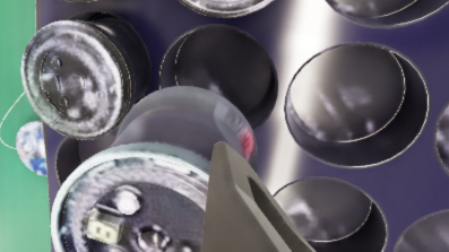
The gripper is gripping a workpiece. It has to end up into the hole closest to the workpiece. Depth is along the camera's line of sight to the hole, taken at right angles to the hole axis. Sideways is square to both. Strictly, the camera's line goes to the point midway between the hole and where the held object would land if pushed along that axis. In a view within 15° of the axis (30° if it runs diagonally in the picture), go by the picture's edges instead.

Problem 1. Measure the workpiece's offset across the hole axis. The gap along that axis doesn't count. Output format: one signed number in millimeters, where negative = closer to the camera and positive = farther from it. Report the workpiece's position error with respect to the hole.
21
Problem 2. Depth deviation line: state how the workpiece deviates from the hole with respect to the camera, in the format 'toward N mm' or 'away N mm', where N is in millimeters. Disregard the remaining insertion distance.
away 21 mm
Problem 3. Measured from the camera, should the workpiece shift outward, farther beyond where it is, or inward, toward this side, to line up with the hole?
Inward
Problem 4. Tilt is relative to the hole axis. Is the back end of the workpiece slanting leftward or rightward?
It slants rightward.
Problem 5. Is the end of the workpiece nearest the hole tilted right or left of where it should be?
left
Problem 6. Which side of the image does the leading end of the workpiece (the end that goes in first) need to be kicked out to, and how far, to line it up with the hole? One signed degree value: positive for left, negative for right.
-3.5°
